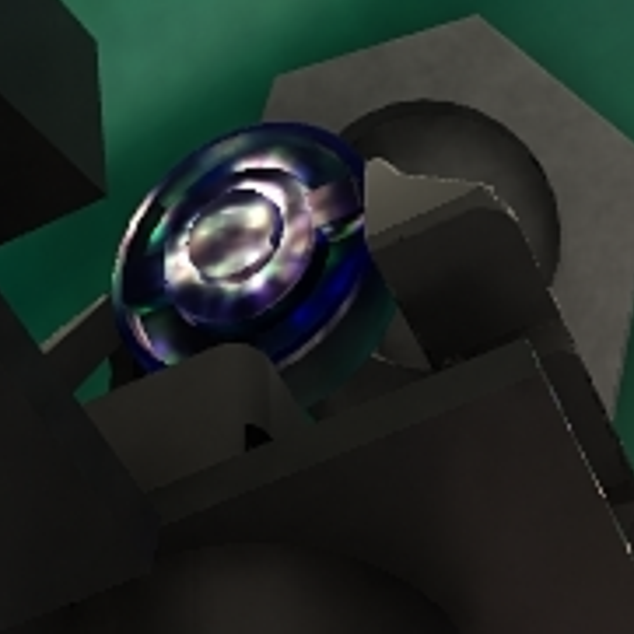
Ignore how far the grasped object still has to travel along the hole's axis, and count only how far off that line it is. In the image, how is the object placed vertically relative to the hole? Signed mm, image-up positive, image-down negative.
-15.2 mm
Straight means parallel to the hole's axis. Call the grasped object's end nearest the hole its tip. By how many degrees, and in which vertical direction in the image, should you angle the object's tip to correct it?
21° up
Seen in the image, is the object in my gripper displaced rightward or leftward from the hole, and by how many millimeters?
Leftward, 31.4 mm
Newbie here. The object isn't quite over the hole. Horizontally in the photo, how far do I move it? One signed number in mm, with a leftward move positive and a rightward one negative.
-31.4 mm
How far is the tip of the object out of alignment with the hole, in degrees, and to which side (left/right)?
8 degrees, right
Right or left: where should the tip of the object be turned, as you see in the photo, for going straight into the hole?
left
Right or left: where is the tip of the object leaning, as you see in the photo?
right
